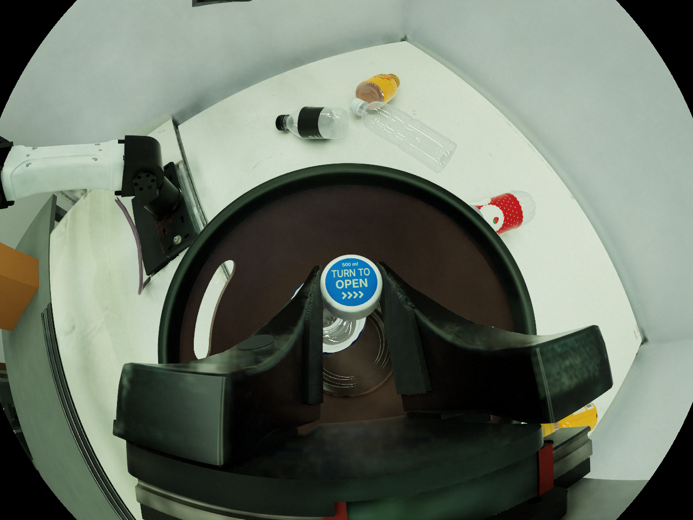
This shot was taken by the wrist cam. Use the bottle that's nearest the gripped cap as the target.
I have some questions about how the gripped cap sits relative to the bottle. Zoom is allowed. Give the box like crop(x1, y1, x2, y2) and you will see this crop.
crop(260, 190, 430, 360)
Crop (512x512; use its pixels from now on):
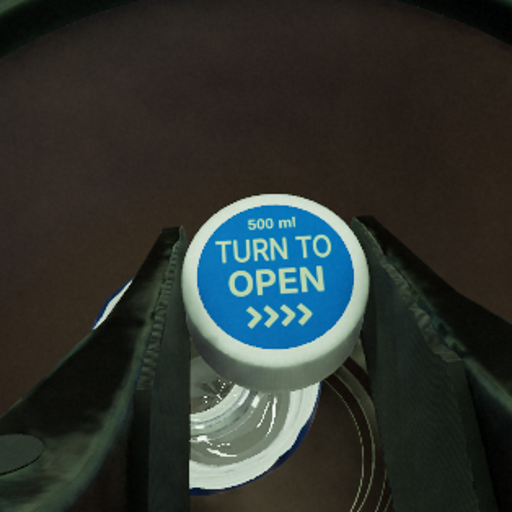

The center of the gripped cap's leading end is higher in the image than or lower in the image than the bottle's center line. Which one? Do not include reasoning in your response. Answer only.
Higher

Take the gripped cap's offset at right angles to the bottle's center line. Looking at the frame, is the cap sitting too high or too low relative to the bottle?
Too high

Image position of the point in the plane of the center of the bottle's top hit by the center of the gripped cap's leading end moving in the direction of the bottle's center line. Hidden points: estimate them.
(272, 319)

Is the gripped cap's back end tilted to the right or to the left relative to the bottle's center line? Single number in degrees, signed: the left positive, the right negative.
1

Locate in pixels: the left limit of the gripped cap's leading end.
(185, 307)

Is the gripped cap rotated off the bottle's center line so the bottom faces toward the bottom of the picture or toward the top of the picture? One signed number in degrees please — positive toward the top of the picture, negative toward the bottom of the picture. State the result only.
-11

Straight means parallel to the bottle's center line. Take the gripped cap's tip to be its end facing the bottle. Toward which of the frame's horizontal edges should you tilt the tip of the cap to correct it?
Toward the top edge

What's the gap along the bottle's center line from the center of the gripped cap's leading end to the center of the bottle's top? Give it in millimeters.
Hard to tell when looking along the axis: roughly 5 to 21 mm. A side view would settle it.

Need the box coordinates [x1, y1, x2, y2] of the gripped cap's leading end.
[186, 227, 363, 393]

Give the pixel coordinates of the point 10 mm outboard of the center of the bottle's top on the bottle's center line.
(179, 352)

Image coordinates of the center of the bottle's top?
(184, 358)

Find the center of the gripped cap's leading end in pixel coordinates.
(274, 307)

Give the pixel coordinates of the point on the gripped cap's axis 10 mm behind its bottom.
(275, 285)

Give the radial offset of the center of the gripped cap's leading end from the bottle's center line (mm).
19
